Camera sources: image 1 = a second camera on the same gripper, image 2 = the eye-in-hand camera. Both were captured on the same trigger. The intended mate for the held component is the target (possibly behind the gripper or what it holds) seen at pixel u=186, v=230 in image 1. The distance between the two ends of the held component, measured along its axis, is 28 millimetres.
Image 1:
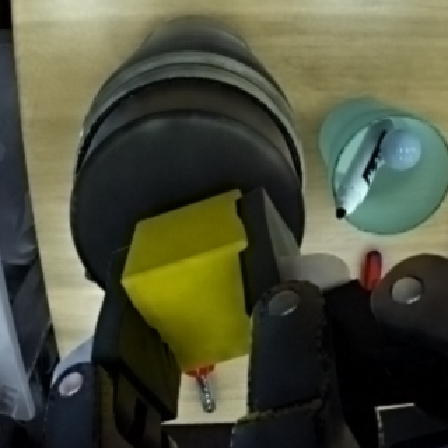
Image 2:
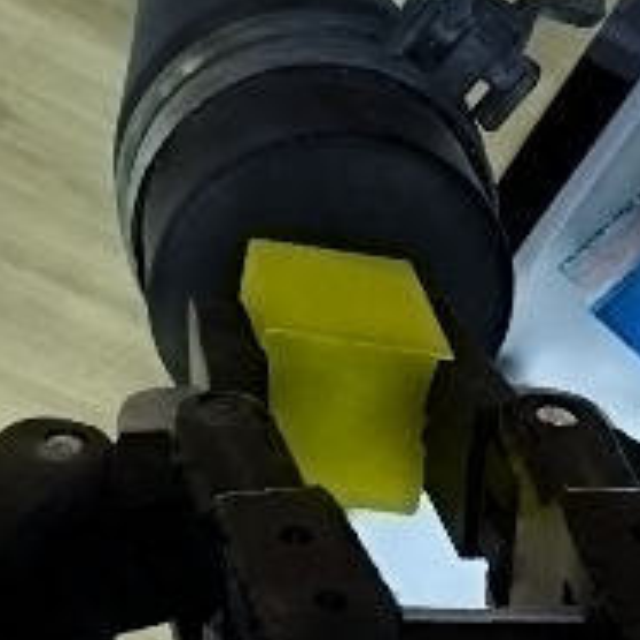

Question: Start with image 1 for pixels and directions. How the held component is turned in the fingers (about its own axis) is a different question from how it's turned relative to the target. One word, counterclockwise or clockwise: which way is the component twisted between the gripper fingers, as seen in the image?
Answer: clockwise

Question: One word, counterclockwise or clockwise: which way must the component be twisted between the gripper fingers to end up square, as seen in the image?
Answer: counterclockwise

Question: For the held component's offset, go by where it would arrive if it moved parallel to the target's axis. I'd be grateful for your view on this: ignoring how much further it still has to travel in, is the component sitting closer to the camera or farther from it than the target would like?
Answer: farther

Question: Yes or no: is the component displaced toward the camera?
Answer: No

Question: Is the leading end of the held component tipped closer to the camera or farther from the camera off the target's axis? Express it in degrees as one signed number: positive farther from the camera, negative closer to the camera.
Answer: 0

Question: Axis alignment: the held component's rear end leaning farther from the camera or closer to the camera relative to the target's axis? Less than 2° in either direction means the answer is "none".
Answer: none
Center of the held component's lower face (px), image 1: x=207, y=250
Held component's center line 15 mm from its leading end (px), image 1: x=207, y=281
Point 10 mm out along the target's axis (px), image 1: x=185, y=247
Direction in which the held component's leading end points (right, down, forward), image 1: [-0.05, -0.32, 0.95]
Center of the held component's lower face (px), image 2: x=315, y=321
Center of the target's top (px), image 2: x=332, y=308
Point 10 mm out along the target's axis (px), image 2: x=341, y=339
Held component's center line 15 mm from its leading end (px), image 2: x=328, y=372
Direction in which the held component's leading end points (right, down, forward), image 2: [0.02, -0.34, 0.94]
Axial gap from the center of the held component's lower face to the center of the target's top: 9.9 mm
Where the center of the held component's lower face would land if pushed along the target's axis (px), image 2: x=308, y=291
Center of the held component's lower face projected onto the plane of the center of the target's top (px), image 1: x=206, y=232
